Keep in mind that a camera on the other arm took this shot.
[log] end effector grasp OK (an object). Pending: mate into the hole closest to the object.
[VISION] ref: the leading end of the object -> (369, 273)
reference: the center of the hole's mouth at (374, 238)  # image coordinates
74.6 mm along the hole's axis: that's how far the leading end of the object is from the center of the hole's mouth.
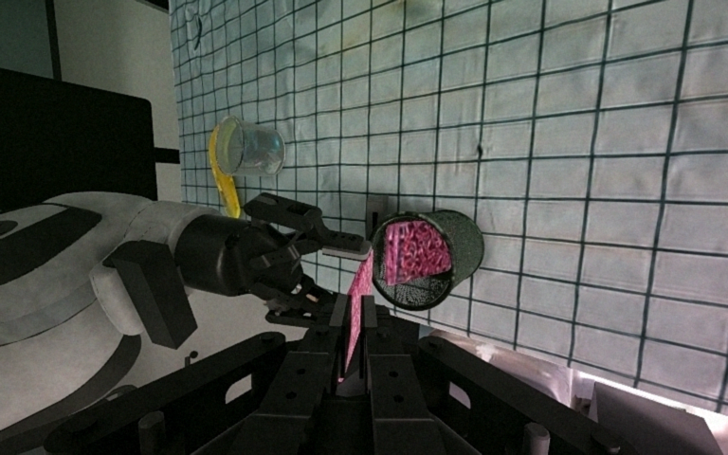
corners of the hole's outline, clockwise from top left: (372, 211), (378, 211), (376, 263), (370, 263)
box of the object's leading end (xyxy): [366, 247, 373, 297]
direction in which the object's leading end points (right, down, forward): [0.25, -0.47, 0.84]
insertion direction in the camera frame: [0.05, -0.25, 0.97]
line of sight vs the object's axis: 40°
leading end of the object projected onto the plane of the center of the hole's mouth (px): (371, 247)

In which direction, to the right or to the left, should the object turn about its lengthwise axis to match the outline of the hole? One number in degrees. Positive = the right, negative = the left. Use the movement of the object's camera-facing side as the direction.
-3

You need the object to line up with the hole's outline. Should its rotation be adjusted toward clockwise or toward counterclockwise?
It should be adjusted toward counterclockwise.

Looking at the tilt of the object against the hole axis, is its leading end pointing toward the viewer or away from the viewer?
toward

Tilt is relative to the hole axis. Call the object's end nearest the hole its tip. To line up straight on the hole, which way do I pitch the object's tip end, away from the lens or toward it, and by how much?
Away from the lens, 15°

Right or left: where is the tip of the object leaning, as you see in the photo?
right

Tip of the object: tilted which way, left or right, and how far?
11° to the right

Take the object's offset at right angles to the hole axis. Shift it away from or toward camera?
Toward

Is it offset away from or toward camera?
Away
